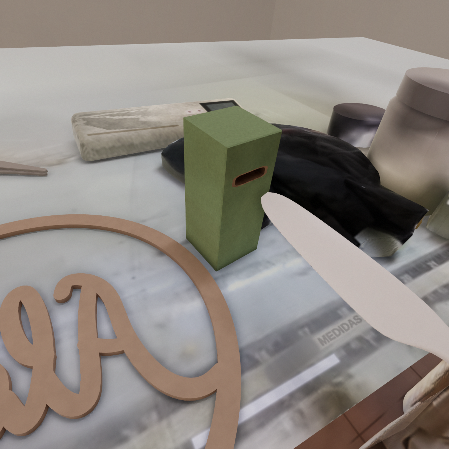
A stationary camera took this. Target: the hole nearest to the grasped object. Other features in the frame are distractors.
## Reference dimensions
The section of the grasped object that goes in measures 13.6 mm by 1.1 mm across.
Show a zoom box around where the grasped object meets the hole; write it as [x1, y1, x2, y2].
[230, 140, 390, 300]
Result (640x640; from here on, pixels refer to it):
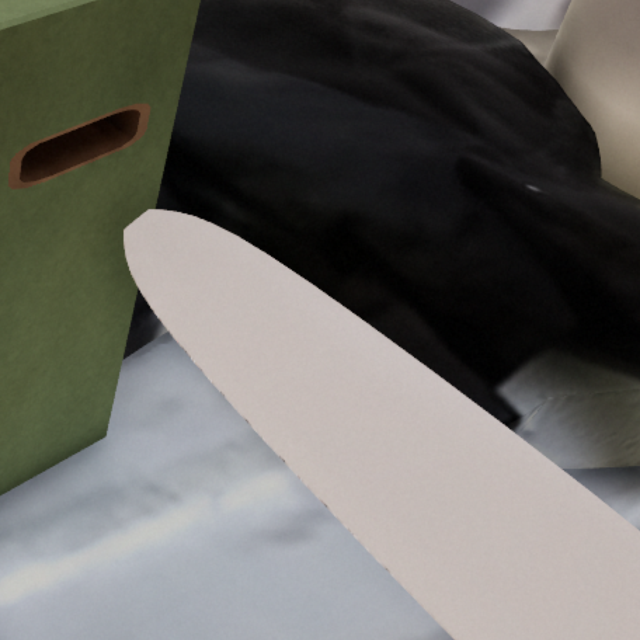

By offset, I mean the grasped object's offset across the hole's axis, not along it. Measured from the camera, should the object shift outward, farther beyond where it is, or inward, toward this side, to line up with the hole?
Inward

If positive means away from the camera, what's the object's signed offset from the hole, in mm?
+2.9 mm

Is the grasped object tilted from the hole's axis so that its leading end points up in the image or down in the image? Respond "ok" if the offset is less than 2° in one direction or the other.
Up

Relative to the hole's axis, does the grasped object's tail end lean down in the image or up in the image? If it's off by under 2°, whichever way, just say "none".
Down

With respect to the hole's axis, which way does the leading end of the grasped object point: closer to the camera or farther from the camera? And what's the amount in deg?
5.1° closer

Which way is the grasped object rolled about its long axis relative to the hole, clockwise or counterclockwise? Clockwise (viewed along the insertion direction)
Counterclockwise
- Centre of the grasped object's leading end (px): [136, 221]
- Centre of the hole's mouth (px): [81, 145]
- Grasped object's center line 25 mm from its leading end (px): [303, 368]
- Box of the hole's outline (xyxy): [19, 109, 140, 181]
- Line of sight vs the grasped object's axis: 63.9°
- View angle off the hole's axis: 54.3°
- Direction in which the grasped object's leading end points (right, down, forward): [-0.61, -0.64, 0.47]
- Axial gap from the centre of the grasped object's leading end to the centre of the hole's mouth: 10.1 mm
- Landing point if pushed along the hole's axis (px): [77, 176]
